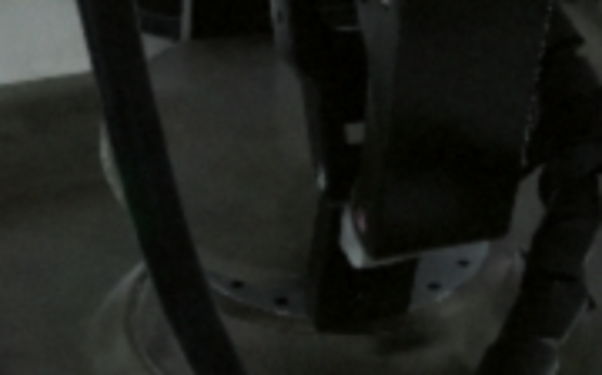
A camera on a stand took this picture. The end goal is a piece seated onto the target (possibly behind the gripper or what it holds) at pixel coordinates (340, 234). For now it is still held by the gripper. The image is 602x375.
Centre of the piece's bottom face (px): (289, 160)
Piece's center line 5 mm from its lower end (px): (291, 142)
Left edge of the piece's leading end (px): (100, 143)
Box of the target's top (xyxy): [189, 162, 490, 317]
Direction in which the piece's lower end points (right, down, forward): [-0.21, 0.61, 0.76]
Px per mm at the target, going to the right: 4.5
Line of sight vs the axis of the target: 59°
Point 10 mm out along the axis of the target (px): (338, 195)
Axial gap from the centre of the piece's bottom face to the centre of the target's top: 14.7 mm
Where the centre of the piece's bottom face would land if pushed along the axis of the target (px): (292, 217)
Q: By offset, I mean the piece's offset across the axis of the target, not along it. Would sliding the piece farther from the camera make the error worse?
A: Yes
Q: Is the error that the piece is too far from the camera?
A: Yes
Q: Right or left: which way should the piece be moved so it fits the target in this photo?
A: right
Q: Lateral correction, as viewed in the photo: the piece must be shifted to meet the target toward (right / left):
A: Right
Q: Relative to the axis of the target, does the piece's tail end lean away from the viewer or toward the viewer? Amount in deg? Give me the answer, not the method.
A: Toward, 13°
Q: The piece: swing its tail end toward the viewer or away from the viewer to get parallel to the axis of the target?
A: Away
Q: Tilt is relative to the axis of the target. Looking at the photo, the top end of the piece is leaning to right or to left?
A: right
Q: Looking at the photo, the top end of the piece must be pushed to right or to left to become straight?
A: left
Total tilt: 15°
